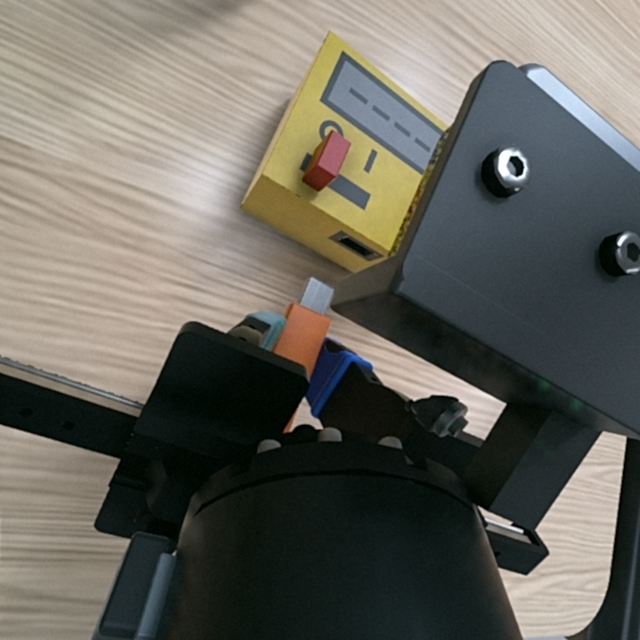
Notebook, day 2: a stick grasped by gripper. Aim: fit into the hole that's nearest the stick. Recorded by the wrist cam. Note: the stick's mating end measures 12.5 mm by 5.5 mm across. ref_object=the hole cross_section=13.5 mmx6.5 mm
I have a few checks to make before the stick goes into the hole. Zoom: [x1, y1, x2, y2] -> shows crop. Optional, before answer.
[240, 200, 430, 390]
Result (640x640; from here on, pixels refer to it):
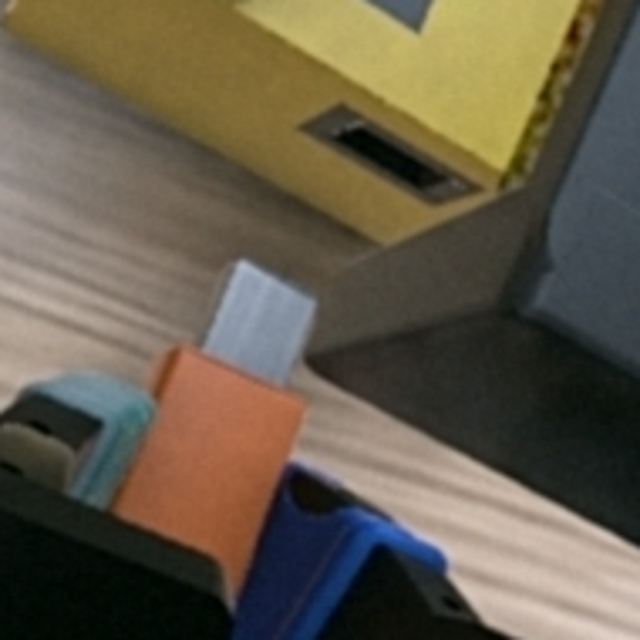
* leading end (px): (274, 276)
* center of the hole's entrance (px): (389, 158)
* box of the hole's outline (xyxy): [333, 125, 447, 188]
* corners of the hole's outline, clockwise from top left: (333, 138), (358, 125), (447, 178), (419, 188)
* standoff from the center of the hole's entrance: 21.9 mm
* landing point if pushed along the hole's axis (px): (334, 131)

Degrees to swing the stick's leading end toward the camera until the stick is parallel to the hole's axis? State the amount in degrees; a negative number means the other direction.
1

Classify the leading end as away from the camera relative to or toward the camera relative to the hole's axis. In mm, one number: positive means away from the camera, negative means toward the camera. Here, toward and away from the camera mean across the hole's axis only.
-1.1

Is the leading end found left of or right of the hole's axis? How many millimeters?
8.4 mm left

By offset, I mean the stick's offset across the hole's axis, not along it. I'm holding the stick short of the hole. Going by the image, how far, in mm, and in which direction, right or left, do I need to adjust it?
8.4 mm, right
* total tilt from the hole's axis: 1°
